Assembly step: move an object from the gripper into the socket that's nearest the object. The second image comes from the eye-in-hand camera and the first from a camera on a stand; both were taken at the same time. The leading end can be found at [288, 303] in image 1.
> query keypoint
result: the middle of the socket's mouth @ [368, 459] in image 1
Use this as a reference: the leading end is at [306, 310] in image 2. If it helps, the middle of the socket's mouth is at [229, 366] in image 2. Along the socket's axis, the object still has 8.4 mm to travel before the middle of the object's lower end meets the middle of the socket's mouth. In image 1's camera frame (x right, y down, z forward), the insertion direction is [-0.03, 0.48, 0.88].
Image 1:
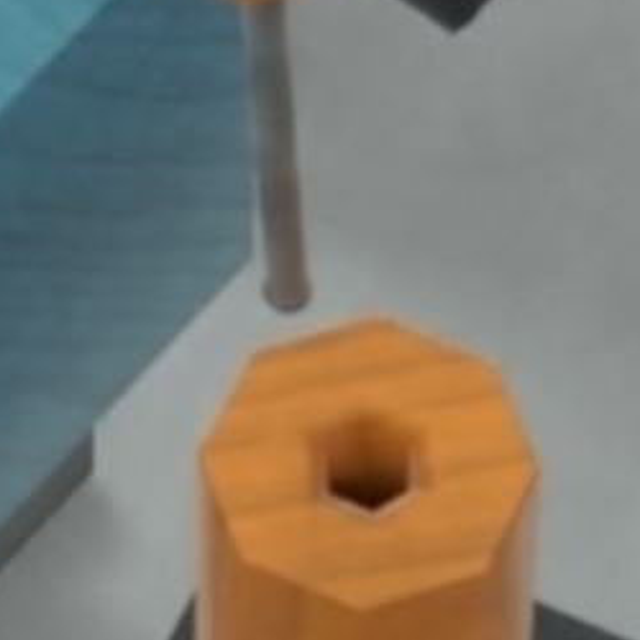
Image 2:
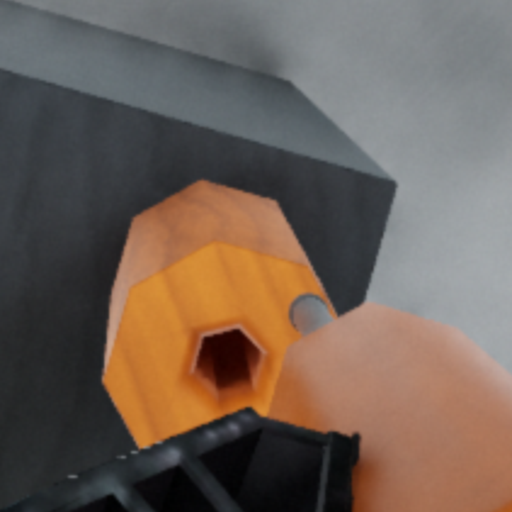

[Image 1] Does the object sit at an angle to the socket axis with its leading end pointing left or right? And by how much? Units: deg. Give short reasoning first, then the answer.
Leading end at [288, 303]
30 mm back along its center line: [269, 65]
If it were straight, that would be at [293, 71]
The difference has a component of 24.5 px left
At about 15.11 px/mm, that's 24.5 / 15.11 = 1.6 mm
Its tail end leans asin(1.6 / 30) = 3° that way, so its leading end points right
Answer: Right, 3°

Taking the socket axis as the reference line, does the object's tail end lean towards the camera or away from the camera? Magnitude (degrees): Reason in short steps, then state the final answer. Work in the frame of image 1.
Leading end at [288, 303]
30 mm back along its center line: [269, 65]
If it were straight, that would be at [293, 71]
The difference has a component of 5.6 px away from the camera
At about 12.84 px/mm, that's 5.6 / 12.84 = 0.4 mm
Its tail end leans asin(0.4 / 30) = 1° that way, so its leading end points towards the camera
Answer: Away, 1°

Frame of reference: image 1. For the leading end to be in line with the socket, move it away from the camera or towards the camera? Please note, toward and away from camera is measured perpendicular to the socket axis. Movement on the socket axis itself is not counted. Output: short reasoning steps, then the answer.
Image 1: leading end at [288, 303], socket at [368, 459]
Image 2: leading end at [306, 310], socket at [229, 366]
Let g be the gap along the axis, d the offset away from image 1's camera, and s the offset to the right in image 1
s ≈ -5.8 mm
In image 1 it looks 10.6 mm out along the axis: 0.5 g + 0.87 d + 0.01 s = 10.6
In image 2 it looks 7.7 mm across the axis (right is positive): 1.0 d - 0.05 s = 7.7
Solving: g = 8.4 mm, d = 7.4 mm
Answer: Towards

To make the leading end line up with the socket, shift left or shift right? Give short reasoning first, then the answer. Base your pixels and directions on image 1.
Leading end at [288, 303], socket at [368, 459]
Gap along the axis ≈ 8.4 mm
Pushed straight in, it lands at [287, 364]
Its miss has a component of 84.3 px left
Scale that way ≈ 14.45 px/mm
Offset = 84.3 / 14.45 = 5.8 mm
Answer: Right
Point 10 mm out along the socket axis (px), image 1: [371, 386]
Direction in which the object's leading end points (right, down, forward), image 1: [0.02, 0.49, 0.87]
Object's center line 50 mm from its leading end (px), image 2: [383, 427]
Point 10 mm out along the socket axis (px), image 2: [234, 392]
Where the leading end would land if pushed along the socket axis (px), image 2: [299, 292]
